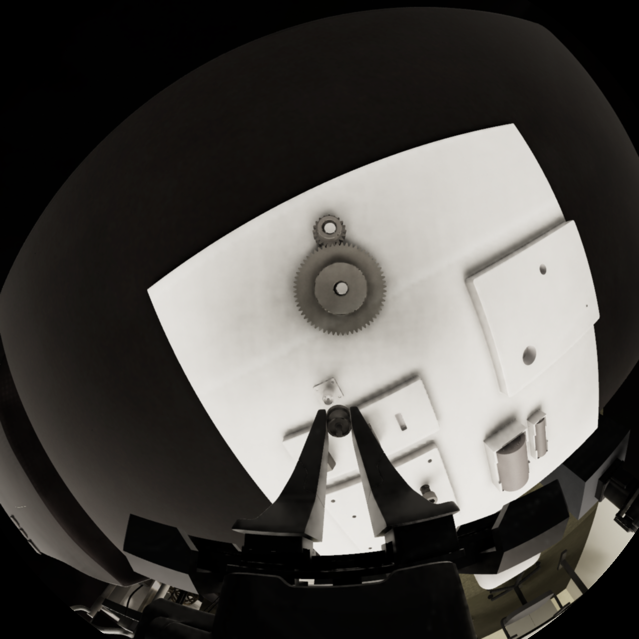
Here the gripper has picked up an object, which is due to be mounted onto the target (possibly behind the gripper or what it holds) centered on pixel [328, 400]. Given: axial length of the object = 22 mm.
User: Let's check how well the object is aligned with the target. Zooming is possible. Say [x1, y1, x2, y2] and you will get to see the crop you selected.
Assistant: [290, 380, 390, 480]
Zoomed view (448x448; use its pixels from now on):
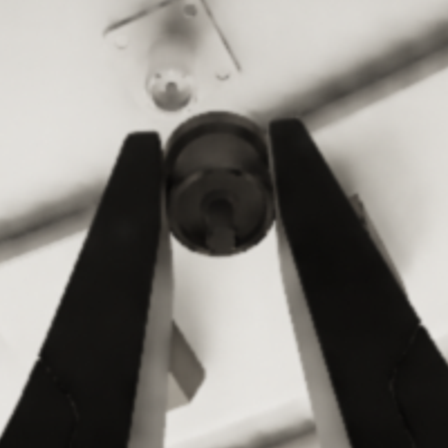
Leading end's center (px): (217, 158)
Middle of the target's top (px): (171, 93)
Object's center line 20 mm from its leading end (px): (221, 232)
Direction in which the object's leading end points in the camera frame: [0.04, -0.10, 0.99]
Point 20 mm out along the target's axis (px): (170, 149)
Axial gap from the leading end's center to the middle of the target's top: 24.6 mm
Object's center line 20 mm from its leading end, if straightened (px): (222, 231)
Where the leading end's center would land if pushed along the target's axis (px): (213, 88)
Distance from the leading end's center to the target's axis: 6.4 mm
